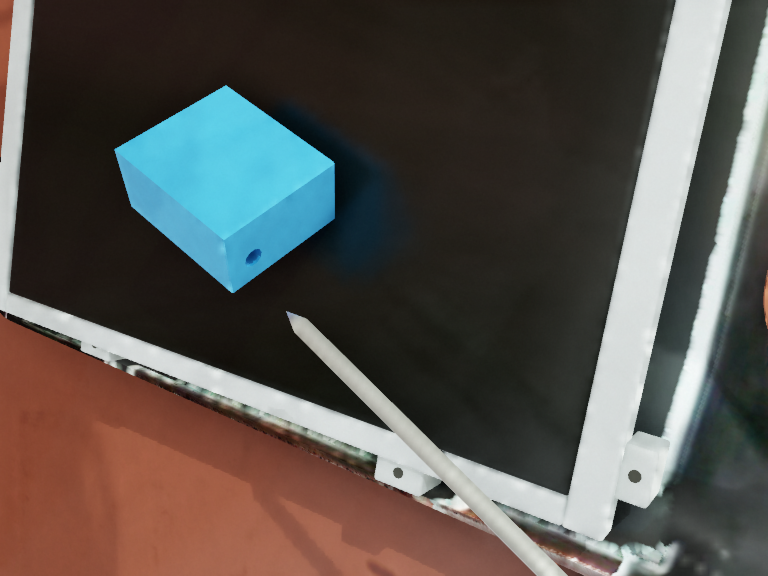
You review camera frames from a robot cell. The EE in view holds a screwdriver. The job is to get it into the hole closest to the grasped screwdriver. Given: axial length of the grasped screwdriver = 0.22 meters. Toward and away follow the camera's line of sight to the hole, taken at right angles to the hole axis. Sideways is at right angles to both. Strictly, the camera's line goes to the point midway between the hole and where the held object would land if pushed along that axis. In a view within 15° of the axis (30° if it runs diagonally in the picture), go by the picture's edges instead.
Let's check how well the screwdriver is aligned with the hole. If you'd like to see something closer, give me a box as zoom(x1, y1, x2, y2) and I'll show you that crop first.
zoom(150, 190, 350, 390)
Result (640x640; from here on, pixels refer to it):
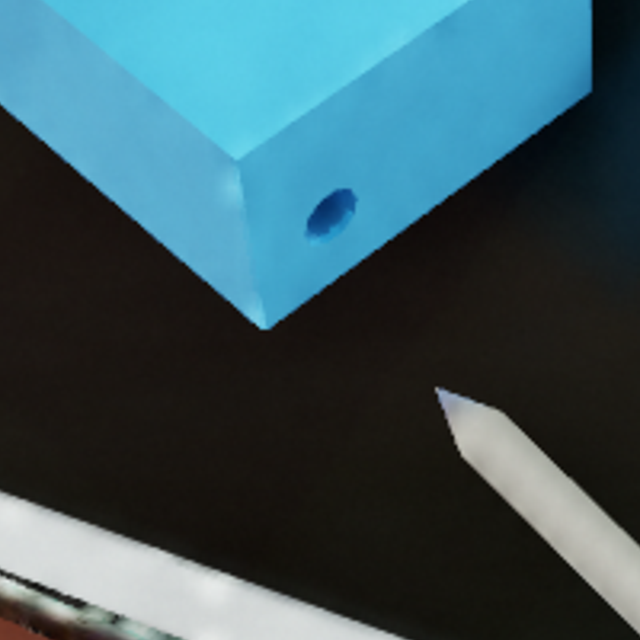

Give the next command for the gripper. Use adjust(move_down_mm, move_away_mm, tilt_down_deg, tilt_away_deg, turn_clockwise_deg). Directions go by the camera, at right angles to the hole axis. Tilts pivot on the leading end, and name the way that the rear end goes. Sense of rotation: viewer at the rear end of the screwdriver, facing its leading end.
adjust(-5.3, 4.7, -4, -1, 0)
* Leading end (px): (435, 387)
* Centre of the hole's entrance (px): (331, 217)
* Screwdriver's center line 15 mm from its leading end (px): (558, 509)
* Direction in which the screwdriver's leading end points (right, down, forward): [-0.69, -0.63, 0.37]

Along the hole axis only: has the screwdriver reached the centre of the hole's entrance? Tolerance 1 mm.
No
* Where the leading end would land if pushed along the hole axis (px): (267, 246)
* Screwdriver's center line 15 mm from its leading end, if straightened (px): (566, 497)
